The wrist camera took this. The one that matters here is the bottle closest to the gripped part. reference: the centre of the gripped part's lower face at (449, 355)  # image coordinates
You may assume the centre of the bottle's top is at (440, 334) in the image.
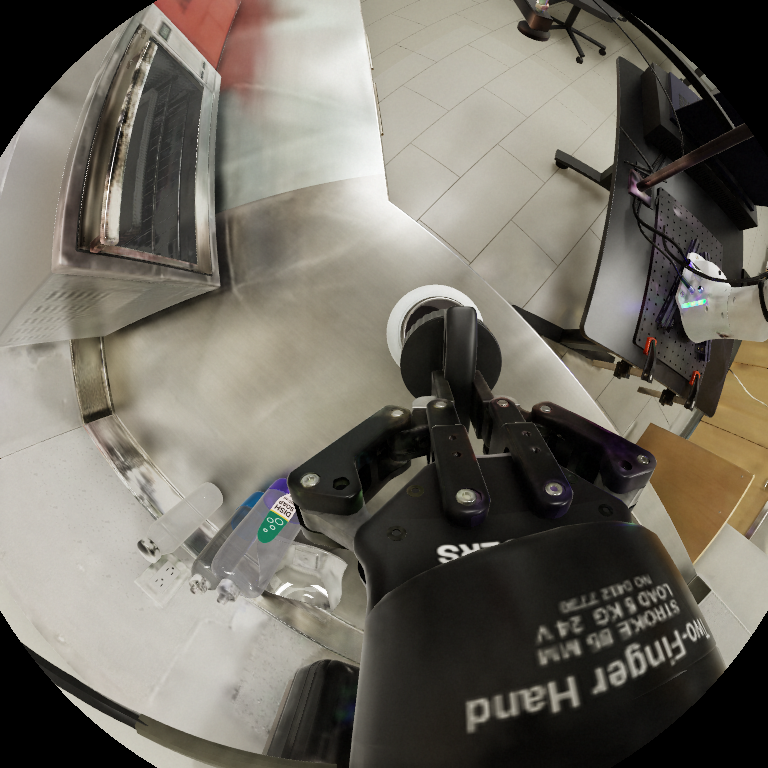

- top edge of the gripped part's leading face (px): (451, 308)
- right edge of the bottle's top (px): (477, 335)
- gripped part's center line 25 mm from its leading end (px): (452, 369)
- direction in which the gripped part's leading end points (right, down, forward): [0.11, -0.43, 0.90]

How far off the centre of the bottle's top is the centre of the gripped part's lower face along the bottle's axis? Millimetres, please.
Can't tell exactly from nearly end-on: about 12 to 38 mm. A side view would settle it.
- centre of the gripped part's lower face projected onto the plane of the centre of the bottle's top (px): (445, 353)

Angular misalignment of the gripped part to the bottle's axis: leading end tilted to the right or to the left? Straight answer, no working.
right

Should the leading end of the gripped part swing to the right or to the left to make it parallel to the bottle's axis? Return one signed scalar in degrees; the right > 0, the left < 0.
-1.5

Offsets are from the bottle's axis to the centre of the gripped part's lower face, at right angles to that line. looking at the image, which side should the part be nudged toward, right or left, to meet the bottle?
left

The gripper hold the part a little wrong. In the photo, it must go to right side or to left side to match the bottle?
Left side

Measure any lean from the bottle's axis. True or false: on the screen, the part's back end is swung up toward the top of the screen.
False

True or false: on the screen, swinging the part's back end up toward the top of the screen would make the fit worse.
False

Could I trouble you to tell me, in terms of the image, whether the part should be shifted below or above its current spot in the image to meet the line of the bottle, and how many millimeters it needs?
Above, 14.5 mm

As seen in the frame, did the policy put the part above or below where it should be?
Below
